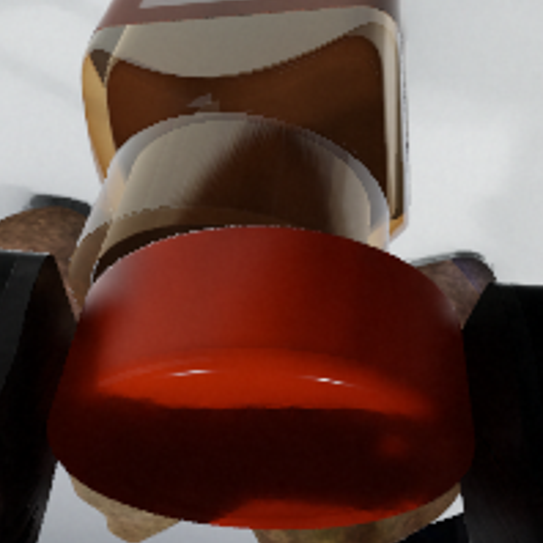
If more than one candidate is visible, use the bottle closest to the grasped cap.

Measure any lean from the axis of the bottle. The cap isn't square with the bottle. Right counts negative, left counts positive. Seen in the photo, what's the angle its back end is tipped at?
-3°

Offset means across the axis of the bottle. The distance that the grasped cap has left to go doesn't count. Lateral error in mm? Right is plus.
5.9 mm

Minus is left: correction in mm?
-5.9 mm

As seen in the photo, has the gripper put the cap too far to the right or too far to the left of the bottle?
It has put it too far to the right.

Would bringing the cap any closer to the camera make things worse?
No
